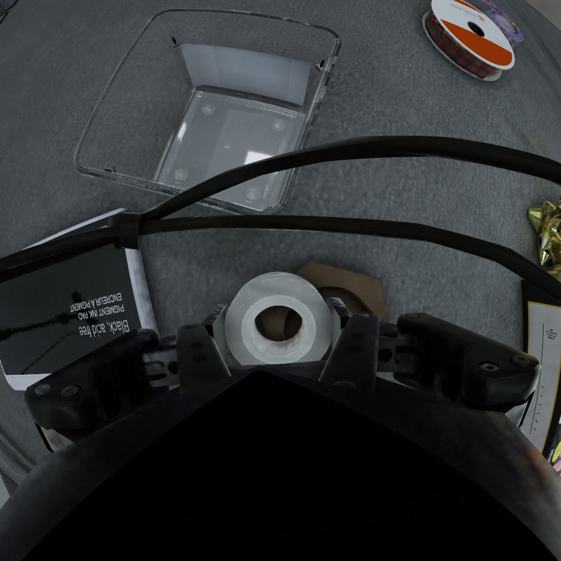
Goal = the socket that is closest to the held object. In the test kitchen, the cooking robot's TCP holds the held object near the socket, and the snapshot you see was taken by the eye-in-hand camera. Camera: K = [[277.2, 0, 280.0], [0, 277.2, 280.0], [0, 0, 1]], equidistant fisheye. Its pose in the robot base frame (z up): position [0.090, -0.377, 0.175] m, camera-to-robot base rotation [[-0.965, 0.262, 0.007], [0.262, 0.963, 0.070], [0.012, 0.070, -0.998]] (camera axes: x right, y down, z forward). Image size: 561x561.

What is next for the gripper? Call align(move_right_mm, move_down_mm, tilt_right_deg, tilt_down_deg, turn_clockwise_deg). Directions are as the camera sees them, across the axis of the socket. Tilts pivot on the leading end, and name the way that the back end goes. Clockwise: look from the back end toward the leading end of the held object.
align(30.1, 9.3, 0, -5, 0)

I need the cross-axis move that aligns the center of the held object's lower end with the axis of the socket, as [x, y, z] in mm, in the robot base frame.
[-26.7, 16.9, 0.0]

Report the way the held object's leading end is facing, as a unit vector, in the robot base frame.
[-0.02, -0.09, -1.00]

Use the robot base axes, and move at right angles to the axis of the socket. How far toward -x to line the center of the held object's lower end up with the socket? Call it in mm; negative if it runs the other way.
26.7

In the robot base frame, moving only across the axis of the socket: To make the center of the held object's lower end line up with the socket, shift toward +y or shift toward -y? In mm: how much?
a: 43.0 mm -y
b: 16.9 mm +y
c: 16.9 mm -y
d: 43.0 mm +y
b
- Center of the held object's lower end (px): [280, 319]
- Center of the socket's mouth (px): [330, 331]
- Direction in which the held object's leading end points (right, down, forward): [-0.01, -0.16, 0.99]
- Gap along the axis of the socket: 8.2 mm
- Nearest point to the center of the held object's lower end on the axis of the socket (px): [333, 334]
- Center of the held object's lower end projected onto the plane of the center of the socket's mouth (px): [280, 316]
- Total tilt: 5 degrees
